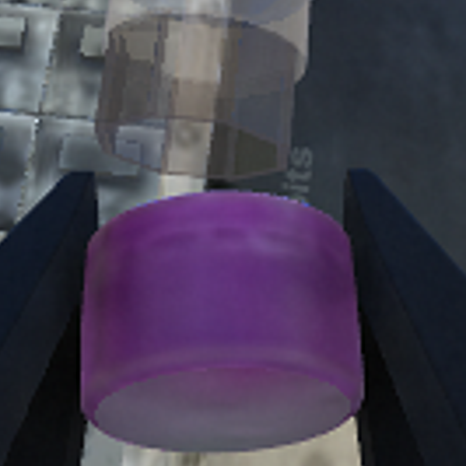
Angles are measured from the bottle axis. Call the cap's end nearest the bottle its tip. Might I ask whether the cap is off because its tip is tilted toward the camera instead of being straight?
No

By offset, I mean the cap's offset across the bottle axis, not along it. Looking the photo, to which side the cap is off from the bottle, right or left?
Right

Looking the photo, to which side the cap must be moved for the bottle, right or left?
Left

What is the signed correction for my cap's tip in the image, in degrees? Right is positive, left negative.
7°
